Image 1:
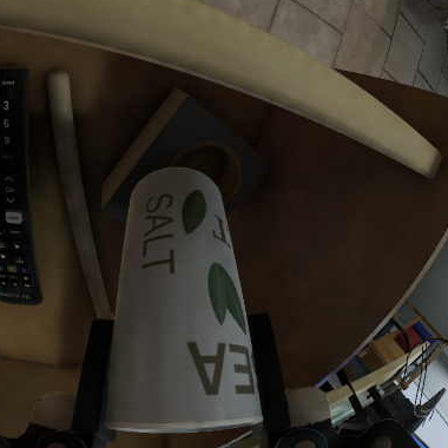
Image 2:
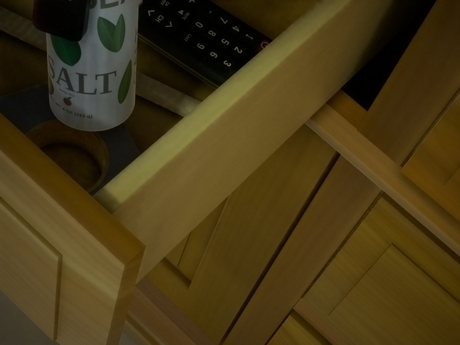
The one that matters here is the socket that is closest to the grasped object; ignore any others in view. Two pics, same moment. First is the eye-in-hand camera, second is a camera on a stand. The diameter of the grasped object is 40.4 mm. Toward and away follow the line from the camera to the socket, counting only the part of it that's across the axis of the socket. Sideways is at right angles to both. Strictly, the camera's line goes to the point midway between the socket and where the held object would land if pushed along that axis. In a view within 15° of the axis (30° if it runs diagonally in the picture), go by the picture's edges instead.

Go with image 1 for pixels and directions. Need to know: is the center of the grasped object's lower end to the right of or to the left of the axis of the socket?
Left

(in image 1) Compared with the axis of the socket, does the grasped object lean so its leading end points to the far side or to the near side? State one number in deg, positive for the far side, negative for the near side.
-4

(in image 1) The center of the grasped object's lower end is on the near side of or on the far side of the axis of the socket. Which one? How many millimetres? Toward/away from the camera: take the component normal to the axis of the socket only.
12.7 mm to the near side

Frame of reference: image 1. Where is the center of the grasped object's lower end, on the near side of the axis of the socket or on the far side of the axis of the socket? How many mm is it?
12.7 mm to the near side

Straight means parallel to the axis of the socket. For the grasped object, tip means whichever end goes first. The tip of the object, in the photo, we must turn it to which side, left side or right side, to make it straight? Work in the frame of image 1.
left

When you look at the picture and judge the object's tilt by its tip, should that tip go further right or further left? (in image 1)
The tip should go further left.
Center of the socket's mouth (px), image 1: x=204, y=181
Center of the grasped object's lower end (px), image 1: x=175, y=202
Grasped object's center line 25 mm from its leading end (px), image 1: x=177, y=245
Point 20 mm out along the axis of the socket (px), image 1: x=216, y=199
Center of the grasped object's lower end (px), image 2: x=92, y=103
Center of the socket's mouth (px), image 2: x=63, y=158
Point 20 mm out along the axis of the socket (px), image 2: x=64, y=137
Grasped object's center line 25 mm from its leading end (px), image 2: x=92, y=63
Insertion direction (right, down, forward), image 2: [-0.20, 0.47, 0.86]
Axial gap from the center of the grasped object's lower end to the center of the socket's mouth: 23.8 mm
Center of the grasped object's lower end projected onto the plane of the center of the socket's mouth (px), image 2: x=89, y=129
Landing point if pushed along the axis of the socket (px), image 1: x=165, y=179

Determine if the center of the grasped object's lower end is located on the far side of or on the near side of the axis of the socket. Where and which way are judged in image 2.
Far side

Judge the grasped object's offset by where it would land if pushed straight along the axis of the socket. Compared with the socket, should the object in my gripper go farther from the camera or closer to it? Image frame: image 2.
It should go closer to the camera.

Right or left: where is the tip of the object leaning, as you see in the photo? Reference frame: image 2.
right
